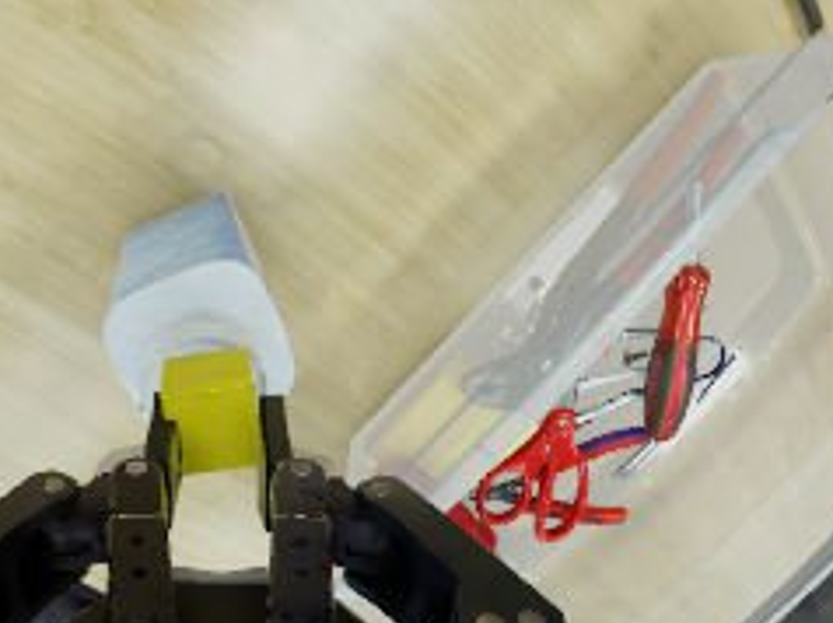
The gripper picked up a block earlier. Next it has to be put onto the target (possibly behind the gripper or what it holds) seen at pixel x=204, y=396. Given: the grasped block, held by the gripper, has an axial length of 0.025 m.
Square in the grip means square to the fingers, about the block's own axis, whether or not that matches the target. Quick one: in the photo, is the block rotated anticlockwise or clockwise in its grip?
It's rotated anticlockwise in its grip.

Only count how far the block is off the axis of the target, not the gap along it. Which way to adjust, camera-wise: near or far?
Far.

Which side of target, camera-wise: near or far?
Near.

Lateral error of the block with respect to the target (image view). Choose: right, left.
Right

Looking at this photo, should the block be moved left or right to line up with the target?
It should be moved left.
